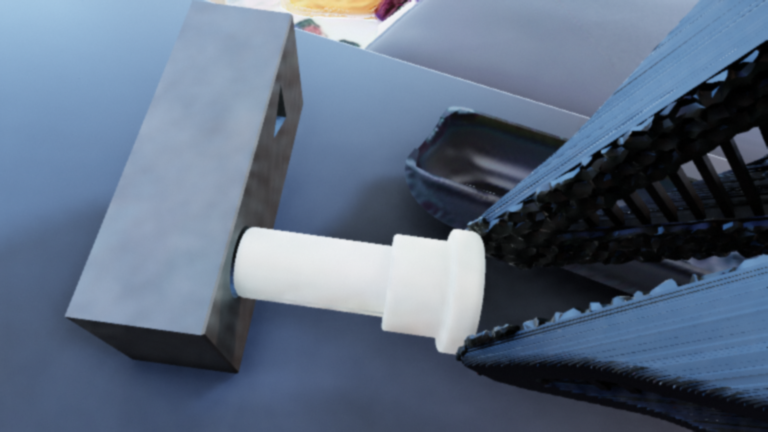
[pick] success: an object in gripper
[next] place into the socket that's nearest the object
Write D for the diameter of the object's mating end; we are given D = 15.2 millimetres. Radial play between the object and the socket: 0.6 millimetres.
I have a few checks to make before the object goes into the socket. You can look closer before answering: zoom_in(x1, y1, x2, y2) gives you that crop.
zoom_in(100, 22, 510, 432)
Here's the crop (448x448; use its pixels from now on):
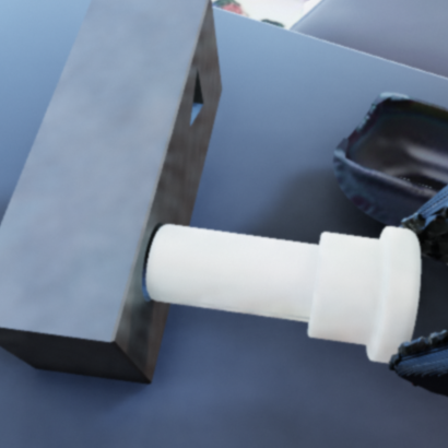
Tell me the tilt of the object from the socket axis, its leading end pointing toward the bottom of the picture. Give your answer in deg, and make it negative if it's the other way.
0
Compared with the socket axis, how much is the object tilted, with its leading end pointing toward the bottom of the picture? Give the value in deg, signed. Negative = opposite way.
0
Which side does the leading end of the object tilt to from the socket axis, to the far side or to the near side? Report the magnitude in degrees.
0°
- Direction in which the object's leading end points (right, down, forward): [-0.99, -0.14, 0.00]
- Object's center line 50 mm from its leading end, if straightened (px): [404, 295]
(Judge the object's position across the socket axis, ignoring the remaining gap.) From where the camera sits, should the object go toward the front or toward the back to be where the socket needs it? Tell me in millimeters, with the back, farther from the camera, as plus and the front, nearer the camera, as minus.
+5.5 mm
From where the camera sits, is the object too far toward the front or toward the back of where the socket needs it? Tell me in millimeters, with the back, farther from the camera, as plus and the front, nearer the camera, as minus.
-5.5 mm
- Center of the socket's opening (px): [154, 261]
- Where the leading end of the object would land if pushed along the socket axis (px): [147, 260]
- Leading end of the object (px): [156, 261]
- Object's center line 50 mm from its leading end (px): [404, 296]
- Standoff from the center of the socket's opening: 1.7 mm
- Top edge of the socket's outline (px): [161, 222]
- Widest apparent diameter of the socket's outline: 80 px
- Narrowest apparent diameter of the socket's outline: 20 px
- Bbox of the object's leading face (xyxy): [144, 223, 167, 300]
